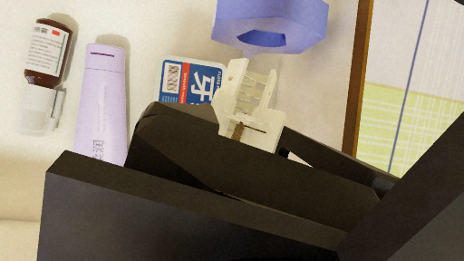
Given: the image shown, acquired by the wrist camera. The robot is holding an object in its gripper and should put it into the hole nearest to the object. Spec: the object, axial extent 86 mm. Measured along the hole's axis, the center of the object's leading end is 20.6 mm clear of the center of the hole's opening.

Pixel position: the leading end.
x=255, y=67
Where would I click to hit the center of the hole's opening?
x=263, y=39
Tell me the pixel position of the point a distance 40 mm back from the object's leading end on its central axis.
x=234, y=126
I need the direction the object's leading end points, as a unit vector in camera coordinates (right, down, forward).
[0.33, -0.94, 0.00]
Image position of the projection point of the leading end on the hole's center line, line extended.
x=259, y=70
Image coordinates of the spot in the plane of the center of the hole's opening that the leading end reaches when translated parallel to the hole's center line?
x=259, y=35
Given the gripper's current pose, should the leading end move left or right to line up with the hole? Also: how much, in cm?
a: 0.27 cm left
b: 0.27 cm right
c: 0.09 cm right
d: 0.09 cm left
b
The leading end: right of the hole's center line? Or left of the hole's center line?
left
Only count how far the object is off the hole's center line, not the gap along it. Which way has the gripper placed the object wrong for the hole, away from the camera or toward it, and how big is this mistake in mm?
Toward the camera, 7.1 mm.
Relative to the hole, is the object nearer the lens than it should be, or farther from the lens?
Nearer
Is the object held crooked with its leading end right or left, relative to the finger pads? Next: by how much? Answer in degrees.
0 deg
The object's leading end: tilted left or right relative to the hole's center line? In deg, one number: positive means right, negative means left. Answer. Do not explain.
12
